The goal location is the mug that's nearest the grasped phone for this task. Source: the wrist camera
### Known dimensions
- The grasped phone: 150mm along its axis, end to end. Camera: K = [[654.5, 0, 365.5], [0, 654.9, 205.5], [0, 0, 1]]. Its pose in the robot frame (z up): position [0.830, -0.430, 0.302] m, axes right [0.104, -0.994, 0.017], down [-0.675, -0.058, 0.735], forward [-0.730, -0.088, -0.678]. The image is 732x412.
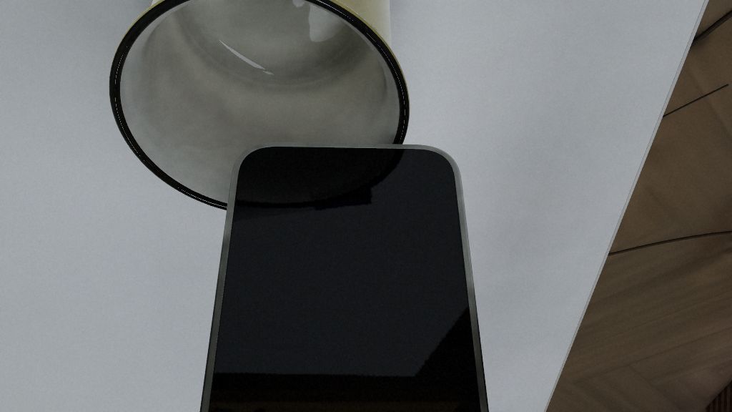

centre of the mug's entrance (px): (261, 119)
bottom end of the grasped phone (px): (347, 150)
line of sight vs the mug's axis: 40°
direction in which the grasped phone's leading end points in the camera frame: [-0.01, -0.82, 0.57]
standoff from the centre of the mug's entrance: 1.6 mm
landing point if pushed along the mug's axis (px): (347, 146)
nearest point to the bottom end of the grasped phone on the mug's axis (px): (261, 122)
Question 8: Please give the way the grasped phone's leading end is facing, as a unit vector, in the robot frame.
[0.14, 0.01, -0.99]
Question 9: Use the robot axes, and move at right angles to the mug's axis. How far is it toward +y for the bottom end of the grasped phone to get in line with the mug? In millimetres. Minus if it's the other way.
28.9
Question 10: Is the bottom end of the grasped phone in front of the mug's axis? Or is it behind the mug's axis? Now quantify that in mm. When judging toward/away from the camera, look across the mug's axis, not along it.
9.3 mm behind
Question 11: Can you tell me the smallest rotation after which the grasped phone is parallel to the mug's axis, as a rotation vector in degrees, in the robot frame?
[-1, 8, 0]
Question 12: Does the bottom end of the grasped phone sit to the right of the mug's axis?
yes
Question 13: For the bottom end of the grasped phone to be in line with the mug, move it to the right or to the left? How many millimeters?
29.0 mm left
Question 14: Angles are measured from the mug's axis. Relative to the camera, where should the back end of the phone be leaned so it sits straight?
Toward the camera
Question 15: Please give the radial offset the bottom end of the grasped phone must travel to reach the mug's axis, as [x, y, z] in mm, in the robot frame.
[9.7, 28.9, 0.0]
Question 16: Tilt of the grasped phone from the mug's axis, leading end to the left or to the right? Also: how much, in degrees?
1° left
